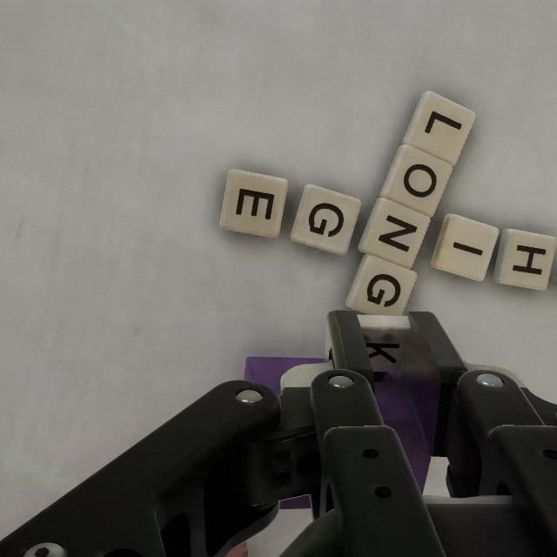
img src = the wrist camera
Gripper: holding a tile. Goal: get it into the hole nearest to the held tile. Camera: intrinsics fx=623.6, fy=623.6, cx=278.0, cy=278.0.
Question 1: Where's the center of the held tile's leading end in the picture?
(371, 366)
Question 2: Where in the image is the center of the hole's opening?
(353, 374)
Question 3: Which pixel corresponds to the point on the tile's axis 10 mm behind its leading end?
(376, 343)
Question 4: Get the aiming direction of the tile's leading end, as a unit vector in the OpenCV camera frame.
[-0.01, 0.71, 0.70]
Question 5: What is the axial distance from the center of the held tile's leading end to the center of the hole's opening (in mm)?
3.5
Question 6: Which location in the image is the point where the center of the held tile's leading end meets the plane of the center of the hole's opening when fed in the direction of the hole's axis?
(369, 377)
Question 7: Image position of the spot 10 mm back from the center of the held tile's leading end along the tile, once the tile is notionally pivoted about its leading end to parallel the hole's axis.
(377, 334)
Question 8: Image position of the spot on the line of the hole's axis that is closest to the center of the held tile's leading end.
(355, 364)
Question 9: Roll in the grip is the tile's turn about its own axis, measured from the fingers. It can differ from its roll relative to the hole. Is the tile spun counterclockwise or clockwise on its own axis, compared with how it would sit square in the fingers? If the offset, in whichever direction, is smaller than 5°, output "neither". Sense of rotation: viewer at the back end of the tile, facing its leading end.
neither
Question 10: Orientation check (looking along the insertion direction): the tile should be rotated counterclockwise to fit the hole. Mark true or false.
True
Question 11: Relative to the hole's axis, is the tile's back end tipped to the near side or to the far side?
near side
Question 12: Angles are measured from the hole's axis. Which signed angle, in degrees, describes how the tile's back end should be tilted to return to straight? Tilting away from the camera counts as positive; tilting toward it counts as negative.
+26°
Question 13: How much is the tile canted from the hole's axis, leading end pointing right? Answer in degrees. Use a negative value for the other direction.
0
